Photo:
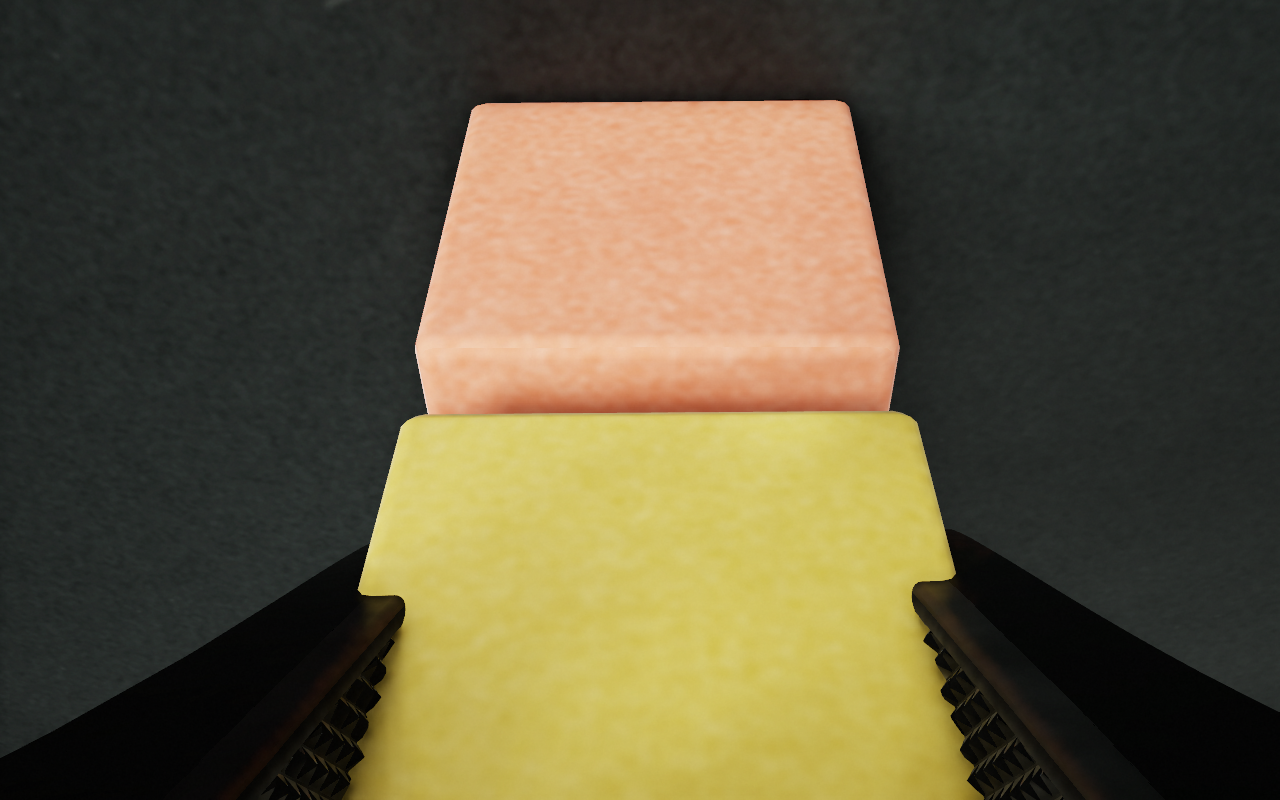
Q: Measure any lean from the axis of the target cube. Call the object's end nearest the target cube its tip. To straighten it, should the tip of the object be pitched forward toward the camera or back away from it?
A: The tip should be pitched forward toward the camera.
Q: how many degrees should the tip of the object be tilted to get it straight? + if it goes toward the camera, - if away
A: +4.2°
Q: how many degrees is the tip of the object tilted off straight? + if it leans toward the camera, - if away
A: -4.2°
